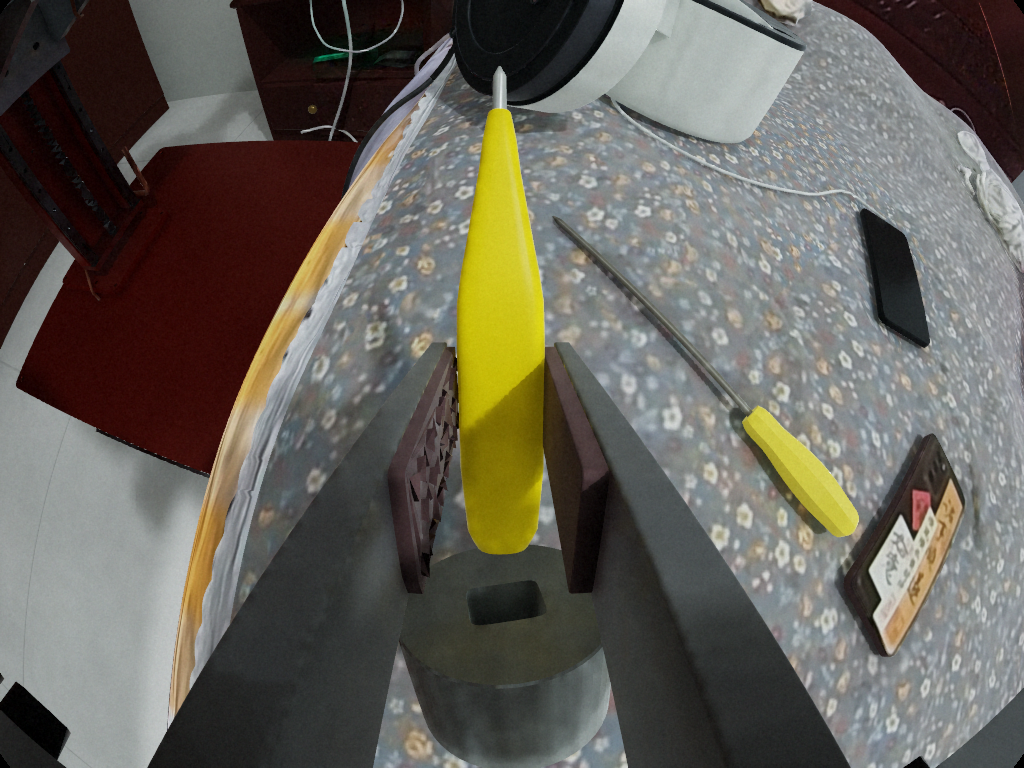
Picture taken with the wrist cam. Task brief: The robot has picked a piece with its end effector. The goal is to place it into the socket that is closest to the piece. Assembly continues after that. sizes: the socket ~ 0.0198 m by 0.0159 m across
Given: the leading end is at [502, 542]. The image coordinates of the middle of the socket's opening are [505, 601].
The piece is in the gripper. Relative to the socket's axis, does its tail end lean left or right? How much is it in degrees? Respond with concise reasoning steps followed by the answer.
Leading end at [502, 542]
50 mm back along its center line: [500, 347]
If it were straight, that would be at [485, 345]
The difference has a component of 14.0 px right
At about 4.62 px/mm, that's 14.0 / 4.62 = 3.0 mm
Its tail end leans asin(3.0 / 50) = 3° that way, so its leading end points left
=> right, 3 deg
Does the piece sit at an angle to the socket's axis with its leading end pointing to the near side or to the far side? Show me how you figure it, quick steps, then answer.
If it were straight, the piece would be seen about 57° from end-on
It's seen about 53° from end-on
Its tail end leans 57 - 53 = 4° to the near side, so its leading end points to the far side
=> far side
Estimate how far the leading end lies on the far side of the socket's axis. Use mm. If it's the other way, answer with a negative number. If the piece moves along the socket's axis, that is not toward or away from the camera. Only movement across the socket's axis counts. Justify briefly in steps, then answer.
Leading end at [502, 542], socket at [505, 601]
Gap along the axis ≈ 15.8 mm
Pushed straight in, it lands at [506, 589]
Its miss has a component of 11.9 px to the far side
Scale that way ≈ 2.3 px/mm
Offset = 11.9 / 2.3 = 5.2 mm
=> 5.2
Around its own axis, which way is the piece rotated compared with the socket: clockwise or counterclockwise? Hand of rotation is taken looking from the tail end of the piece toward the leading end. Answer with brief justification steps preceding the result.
Across its leading end, its midline runs from [475, 543] to [529, 541]
Matched to the socket, that would run from [475, 545] to [529, 539]
So it's rolled about 6° clockwise
=> clockwise
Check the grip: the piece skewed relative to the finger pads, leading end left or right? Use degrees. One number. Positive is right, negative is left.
0
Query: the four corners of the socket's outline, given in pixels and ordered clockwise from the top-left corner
[465, 588], [535, 578], [549, 614], [470, 626]
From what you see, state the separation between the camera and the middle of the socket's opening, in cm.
11.9 cm
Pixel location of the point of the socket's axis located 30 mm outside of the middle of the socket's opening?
[495, 503]
